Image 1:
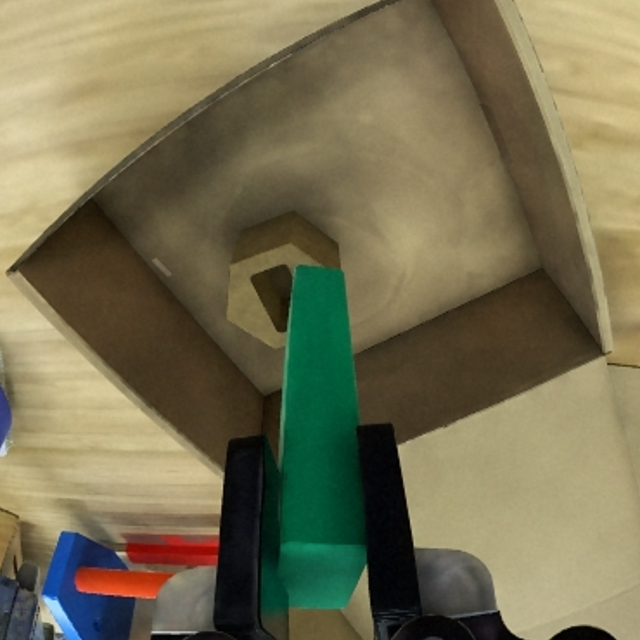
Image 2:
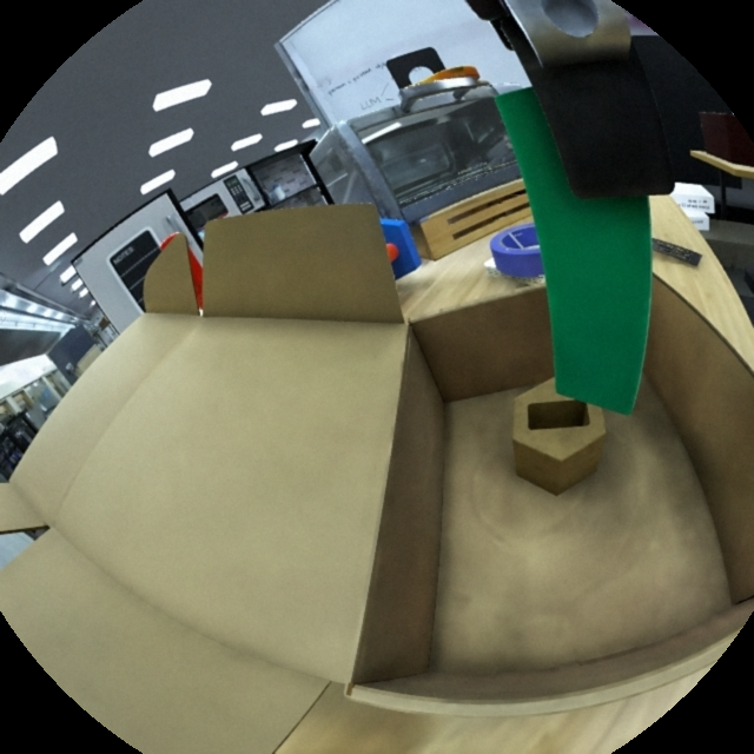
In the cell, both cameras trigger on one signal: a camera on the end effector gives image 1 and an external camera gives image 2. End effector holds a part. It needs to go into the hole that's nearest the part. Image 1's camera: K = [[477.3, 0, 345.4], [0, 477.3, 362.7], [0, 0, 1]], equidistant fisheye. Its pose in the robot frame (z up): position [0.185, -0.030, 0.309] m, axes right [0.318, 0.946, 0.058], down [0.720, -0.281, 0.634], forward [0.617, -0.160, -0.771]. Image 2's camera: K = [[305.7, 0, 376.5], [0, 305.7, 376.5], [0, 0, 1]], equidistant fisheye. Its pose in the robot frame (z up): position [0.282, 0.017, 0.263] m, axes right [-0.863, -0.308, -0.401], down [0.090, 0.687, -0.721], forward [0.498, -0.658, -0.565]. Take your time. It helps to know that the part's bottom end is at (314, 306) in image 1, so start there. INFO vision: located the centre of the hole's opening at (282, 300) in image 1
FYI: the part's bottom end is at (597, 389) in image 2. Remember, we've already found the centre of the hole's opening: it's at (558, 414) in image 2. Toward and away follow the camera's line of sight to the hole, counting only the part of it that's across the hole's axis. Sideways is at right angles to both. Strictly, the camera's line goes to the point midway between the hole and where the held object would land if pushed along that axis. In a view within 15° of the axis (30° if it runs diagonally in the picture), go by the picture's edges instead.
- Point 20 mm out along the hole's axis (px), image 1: (279, 329)
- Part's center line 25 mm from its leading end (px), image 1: (314, 356)
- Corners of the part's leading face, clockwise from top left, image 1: (295, 263), (345, 269), (331, 344), (285, 340)
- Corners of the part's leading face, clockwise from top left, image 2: (568, 365), (639, 385), (630, 417), (553, 393)
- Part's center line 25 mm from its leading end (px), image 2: (601, 328)
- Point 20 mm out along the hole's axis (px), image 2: (558, 383)
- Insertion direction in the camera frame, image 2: [0.40, 0.72, 0.56]
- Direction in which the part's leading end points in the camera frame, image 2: [0.40, 0.73, 0.56]
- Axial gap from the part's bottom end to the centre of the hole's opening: 33.5 mm
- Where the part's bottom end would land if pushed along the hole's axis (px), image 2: (589, 445)
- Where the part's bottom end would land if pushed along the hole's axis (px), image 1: (313, 258)
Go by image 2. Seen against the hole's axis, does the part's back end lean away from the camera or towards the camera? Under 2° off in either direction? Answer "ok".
ok
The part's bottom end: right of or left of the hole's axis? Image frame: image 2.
Right
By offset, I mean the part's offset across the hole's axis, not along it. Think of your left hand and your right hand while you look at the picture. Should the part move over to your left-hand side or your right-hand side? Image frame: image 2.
It should move over to the left-hand side.
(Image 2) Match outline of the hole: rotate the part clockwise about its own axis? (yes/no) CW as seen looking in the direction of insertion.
No
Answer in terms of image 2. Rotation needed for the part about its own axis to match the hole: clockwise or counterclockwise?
Counterclockwise
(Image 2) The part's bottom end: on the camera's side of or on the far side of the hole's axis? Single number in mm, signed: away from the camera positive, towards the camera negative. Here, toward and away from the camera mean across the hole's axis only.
-15.7
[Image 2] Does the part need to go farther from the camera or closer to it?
Farther from the camera, by 15.7 mm.
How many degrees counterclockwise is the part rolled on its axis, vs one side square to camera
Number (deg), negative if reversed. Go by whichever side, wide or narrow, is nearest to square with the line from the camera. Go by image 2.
-12
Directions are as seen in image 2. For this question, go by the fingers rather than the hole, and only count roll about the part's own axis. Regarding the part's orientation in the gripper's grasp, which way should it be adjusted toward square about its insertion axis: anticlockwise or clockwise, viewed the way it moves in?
Anticlockwise
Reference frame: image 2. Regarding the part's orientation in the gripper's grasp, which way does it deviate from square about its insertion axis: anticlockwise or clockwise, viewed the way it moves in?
Clockwise
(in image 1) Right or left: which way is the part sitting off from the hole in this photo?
right
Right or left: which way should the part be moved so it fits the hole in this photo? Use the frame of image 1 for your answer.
left
